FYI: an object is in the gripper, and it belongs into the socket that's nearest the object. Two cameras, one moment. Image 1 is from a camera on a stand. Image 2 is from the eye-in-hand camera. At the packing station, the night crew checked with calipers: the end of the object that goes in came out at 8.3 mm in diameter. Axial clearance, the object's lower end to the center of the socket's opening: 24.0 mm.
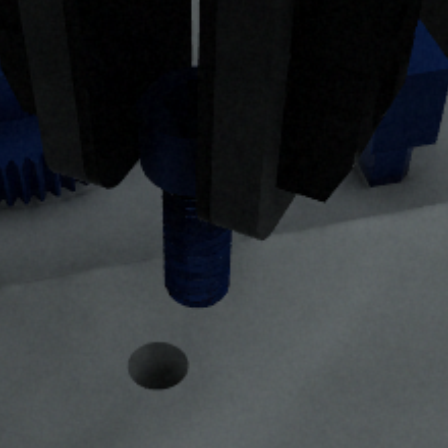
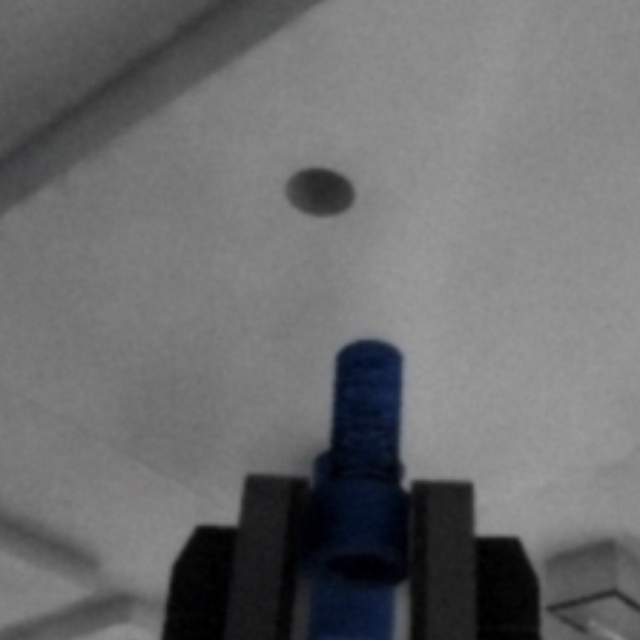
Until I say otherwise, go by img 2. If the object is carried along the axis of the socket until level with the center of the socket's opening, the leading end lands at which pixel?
(379, 208)
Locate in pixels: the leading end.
(369, 356)
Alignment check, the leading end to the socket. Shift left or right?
Left
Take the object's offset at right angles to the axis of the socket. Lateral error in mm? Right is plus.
8.0 mm
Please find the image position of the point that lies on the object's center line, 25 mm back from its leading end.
(357, 538)
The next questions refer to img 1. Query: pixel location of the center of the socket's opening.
(157, 364)
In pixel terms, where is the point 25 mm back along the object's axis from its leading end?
(194, 128)
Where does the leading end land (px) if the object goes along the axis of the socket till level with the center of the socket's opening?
(197, 395)
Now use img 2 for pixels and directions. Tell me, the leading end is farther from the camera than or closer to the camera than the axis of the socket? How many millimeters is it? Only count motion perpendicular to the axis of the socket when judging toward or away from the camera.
Farther, 1.9 mm
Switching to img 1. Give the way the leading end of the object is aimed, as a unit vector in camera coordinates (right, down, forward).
[0.12, 0.64, 0.75]
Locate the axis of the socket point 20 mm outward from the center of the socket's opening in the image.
(152, 274)
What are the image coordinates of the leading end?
(196, 284)
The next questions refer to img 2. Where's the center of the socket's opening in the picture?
(319, 193)
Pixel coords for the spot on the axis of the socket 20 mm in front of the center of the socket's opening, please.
(307, 316)
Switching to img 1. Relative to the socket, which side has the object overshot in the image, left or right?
Right
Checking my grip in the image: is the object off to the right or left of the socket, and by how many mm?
Right, 5.7 mm
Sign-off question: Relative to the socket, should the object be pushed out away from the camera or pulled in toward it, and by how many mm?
Out away from the camera, 5.9 mm
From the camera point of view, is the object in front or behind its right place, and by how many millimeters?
In front, 5.9 mm
